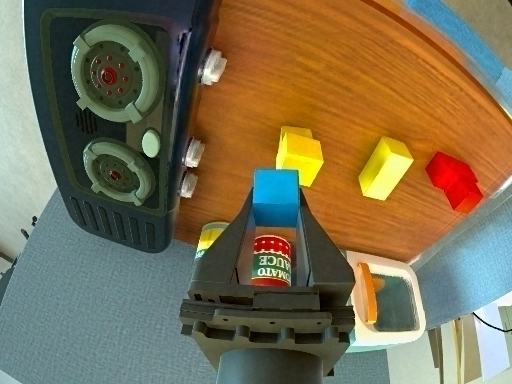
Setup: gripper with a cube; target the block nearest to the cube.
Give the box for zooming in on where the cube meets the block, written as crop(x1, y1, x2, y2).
crop(200, 90, 360, 250)
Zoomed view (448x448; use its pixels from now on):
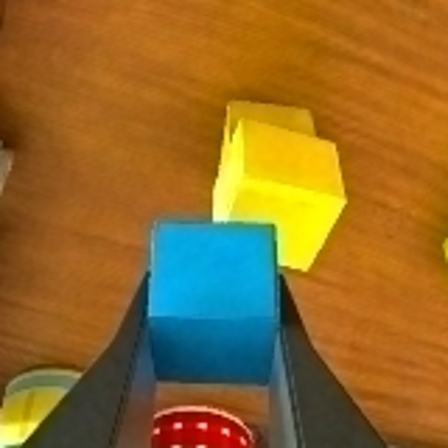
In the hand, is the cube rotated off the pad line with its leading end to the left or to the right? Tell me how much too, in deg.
0°
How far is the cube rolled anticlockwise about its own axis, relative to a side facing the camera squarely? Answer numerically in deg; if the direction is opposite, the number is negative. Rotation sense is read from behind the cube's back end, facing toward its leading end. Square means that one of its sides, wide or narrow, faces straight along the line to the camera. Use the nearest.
0
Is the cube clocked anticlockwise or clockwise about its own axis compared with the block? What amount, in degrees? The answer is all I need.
Anticlockwise, 15°
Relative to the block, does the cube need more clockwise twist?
Yes.
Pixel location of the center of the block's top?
[277, 226]
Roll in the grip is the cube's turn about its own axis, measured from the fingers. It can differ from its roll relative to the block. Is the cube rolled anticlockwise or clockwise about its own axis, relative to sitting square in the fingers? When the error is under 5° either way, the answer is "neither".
neither
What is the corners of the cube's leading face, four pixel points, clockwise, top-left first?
[154, 218], [276, 221], [268, 293], [159, 290]
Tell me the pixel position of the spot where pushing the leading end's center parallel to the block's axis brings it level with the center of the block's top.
[216, 207]
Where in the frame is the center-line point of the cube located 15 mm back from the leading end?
[212, 305]
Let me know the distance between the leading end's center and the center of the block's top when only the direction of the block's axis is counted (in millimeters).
20.0 mm
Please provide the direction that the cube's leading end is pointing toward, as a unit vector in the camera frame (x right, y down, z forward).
[0.08, -0.79, 0.61]
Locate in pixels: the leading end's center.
[214, 257]
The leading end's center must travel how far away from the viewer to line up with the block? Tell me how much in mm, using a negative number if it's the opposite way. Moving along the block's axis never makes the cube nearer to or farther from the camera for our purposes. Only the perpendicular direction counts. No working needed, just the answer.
6.8
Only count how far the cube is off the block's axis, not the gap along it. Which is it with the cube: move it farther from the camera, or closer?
Move it farther from the camera, 6.8 mm.
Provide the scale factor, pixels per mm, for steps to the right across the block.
3.5
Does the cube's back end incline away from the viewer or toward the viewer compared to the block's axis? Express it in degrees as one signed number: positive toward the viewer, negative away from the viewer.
-6
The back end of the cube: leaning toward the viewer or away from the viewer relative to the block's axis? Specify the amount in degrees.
Away, 6°
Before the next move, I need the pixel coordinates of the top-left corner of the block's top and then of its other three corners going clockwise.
[241, 173], [348, 201], [309, 273], [210, 249]
